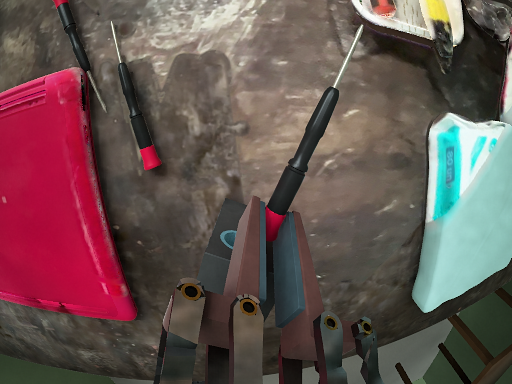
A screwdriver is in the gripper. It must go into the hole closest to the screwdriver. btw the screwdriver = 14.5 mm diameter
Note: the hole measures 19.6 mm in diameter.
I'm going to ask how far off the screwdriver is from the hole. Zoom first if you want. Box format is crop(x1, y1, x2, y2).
crop(150, 140, 330, 320)
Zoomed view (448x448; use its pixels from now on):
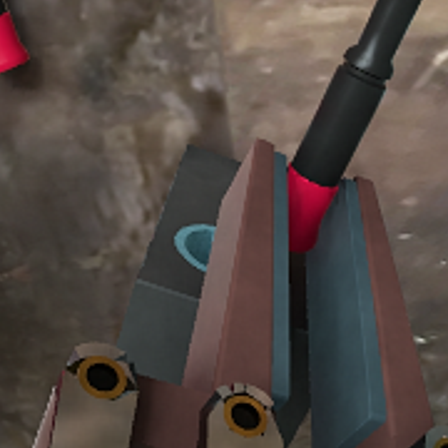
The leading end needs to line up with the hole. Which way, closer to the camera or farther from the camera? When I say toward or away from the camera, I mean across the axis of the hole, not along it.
Farther
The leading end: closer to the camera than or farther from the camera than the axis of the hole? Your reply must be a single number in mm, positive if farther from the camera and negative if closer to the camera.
-3
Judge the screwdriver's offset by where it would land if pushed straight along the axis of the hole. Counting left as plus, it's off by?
-11 mm
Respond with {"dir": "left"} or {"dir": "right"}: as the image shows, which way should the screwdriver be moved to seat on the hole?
{"dir": "left"}
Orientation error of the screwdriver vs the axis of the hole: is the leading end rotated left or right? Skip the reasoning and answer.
Left
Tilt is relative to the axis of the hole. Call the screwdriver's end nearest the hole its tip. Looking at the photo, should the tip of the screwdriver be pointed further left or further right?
It should be pointed further right.
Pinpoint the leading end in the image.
(284, 234)
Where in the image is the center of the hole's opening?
(224, 252)
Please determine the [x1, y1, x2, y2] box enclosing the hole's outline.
[184, 229, 264, 276]
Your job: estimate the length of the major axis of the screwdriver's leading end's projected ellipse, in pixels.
66 px
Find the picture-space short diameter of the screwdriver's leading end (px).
28 px
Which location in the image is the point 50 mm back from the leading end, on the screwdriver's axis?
(386, 27)
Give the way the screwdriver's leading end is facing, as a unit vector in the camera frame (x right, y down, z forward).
[-0.40, 0.87, 0.30]
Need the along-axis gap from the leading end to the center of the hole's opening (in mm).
11 mm
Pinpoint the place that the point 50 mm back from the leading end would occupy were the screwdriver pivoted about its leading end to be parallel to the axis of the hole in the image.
(369, 20)
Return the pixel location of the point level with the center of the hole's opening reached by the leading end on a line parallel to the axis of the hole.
(266, 276)
